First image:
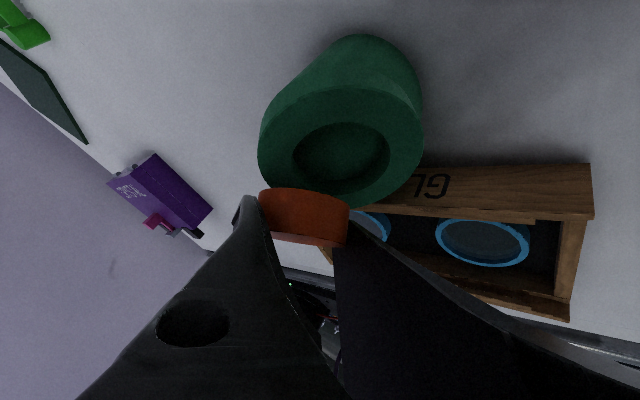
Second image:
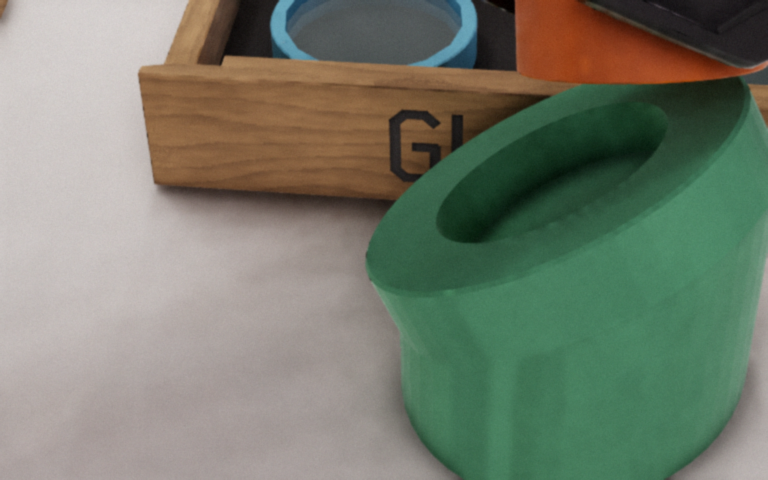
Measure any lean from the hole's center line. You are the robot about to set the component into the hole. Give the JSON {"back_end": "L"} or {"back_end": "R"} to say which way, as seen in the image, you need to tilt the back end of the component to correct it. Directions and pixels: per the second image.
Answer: {"back_end": "L"}

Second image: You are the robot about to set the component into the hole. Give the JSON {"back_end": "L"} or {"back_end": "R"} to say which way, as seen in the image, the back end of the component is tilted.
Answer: {"back_end": "R"}

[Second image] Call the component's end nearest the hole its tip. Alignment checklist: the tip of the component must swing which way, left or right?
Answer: right

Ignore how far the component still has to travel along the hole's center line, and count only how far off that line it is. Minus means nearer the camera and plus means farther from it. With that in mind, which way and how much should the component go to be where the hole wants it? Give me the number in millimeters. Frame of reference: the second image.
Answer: +1.2 mm

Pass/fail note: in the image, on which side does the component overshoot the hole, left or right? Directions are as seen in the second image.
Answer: Right

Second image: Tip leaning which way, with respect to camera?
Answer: Toward the camera.
